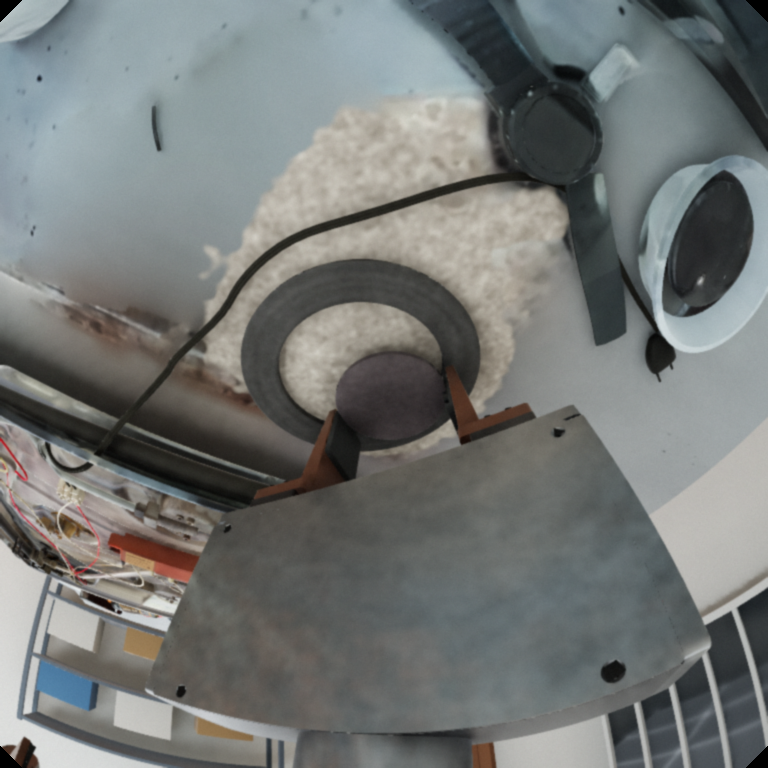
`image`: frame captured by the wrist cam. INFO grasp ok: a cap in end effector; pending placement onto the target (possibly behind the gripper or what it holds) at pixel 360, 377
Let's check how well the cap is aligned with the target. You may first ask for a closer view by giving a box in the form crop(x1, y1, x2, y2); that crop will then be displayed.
crop(110, 190, 540, 620)
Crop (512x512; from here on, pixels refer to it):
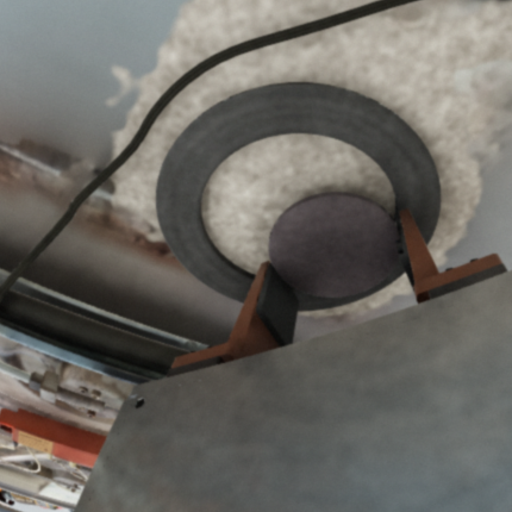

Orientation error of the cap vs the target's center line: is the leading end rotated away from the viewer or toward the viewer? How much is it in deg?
Away, 3.2°

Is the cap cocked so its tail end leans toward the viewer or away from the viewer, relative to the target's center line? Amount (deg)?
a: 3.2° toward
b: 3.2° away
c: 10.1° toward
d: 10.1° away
a

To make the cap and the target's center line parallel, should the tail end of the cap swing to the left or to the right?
Right

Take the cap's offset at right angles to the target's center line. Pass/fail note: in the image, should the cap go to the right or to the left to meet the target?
To the left

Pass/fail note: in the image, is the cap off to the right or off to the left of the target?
Off to the right

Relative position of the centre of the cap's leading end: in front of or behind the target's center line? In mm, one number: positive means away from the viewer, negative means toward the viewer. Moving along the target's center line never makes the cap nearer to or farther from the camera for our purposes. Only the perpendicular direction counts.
11

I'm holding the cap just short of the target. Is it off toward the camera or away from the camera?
It's off away from the camera.

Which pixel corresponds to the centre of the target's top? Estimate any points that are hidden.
(298, 223)

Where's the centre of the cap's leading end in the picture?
(334, 245)

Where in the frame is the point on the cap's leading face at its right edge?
(399, 242)

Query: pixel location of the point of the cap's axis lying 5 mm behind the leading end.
(335, 253)

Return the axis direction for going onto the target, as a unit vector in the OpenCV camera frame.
[-0.06, -0.66, 0.75]

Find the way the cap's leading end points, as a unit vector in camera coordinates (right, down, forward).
[-0.03, -0.61, 0.79]

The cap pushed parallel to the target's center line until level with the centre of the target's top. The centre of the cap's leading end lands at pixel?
(334, 240)

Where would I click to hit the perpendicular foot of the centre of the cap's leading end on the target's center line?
(298, 229)
